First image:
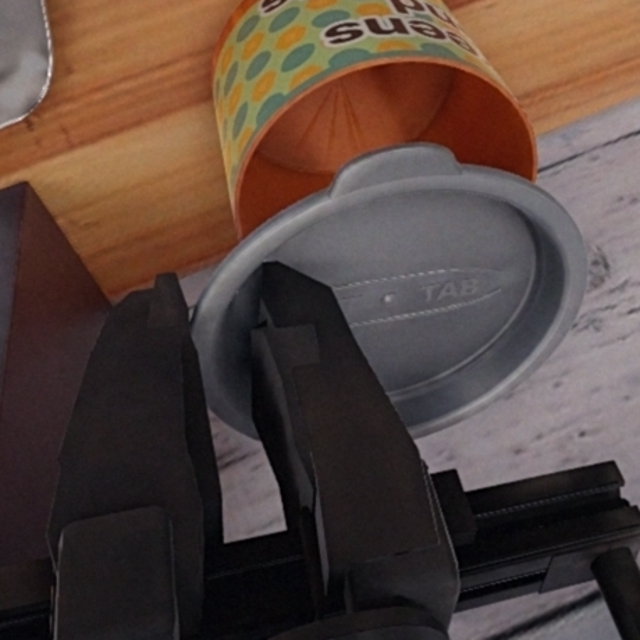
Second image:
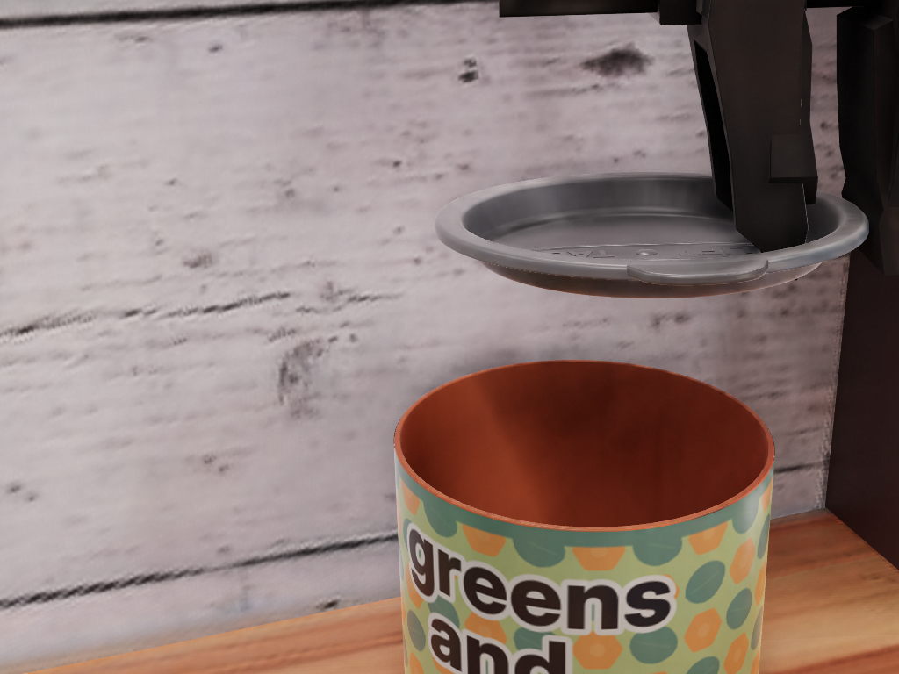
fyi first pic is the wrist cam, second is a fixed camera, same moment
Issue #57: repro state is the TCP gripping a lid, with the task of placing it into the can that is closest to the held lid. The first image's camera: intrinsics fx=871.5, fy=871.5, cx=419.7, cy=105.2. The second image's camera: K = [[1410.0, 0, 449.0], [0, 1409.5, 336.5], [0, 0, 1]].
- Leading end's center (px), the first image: (388, 297)
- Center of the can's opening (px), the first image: (392, 195)
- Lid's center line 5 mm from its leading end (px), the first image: (396, 320)
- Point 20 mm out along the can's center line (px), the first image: (418, 259)
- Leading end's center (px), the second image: (646, 255)
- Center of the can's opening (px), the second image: (582, 434)
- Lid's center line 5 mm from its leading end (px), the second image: (647, 224)
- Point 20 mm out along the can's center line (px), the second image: (585, 323)
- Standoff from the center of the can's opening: 33.0 mm
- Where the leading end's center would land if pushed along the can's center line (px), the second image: (638, 445)
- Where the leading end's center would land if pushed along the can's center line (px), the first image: (349, 182)
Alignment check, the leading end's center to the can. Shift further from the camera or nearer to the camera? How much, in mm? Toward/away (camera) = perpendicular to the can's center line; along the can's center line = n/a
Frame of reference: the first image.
Further, 7.0 mm
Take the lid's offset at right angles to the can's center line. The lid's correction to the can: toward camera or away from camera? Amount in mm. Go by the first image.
Away from camera, 7.0 mm.
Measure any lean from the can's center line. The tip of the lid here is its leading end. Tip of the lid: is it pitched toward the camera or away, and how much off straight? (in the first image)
Toward, 5°
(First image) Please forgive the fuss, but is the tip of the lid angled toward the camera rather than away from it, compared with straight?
Yes
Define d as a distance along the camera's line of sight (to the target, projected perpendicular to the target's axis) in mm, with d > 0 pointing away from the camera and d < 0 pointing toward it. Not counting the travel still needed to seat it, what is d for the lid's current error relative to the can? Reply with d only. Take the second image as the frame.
-3.4
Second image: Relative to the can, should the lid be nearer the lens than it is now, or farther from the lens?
Farther
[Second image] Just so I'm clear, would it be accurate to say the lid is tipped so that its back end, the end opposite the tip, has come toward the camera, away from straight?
No
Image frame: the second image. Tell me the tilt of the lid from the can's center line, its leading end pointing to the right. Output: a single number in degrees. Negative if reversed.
+1
